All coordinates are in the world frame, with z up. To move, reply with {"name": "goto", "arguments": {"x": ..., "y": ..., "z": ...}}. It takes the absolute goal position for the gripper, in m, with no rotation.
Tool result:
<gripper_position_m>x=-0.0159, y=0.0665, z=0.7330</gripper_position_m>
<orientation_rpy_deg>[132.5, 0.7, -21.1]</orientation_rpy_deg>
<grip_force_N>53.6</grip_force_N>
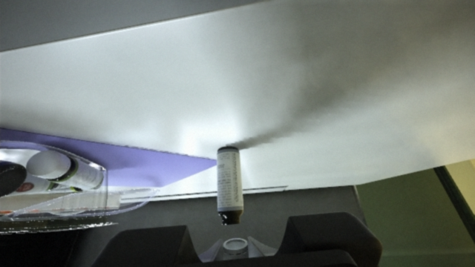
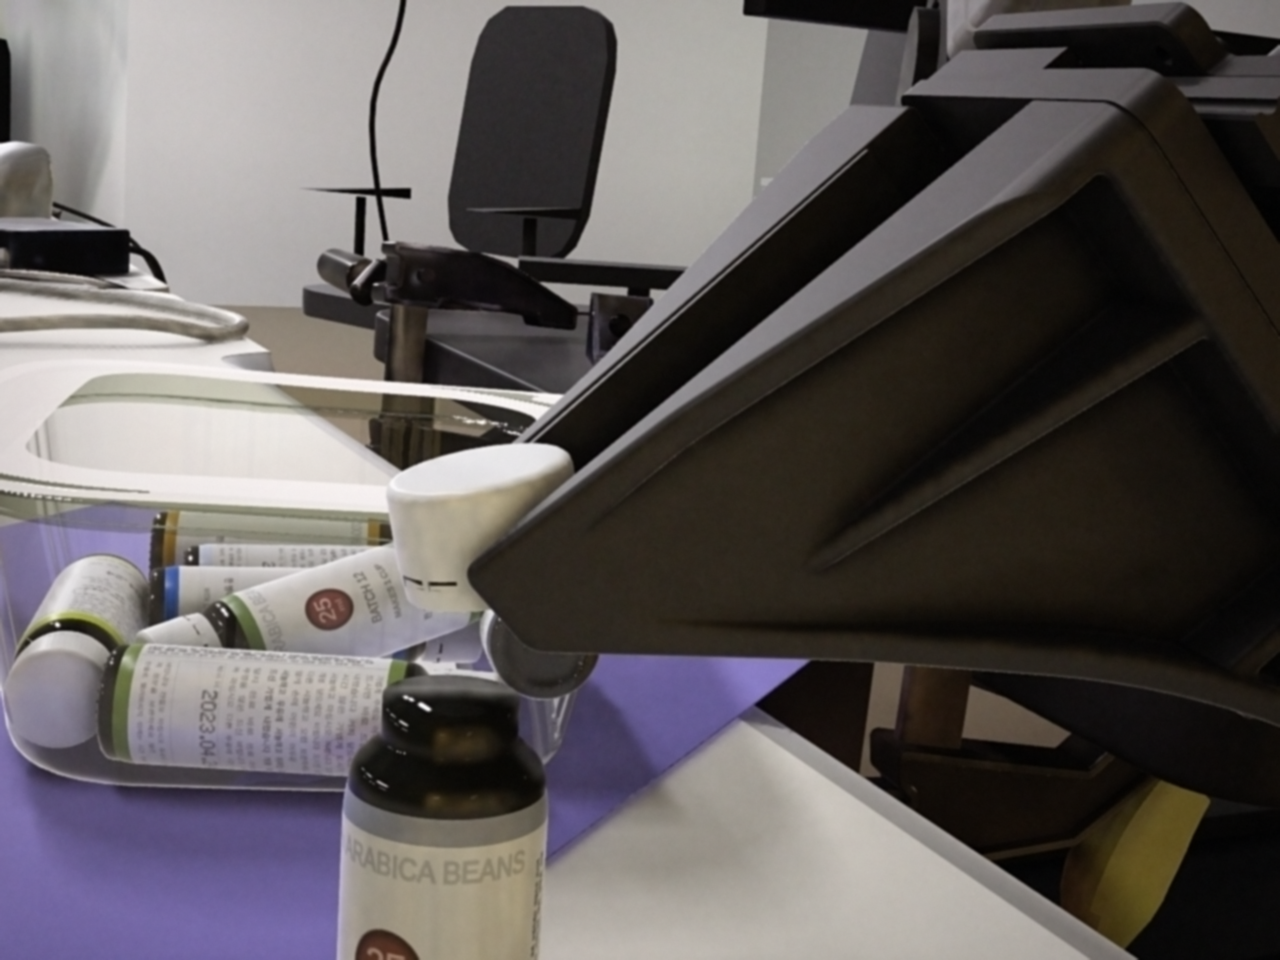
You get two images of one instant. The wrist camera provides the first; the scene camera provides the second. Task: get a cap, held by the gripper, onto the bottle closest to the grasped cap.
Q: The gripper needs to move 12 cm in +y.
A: {"name": "goto", "arguments": {"x": -0.0159, "y": 0.1865, "z": 0.7330}}
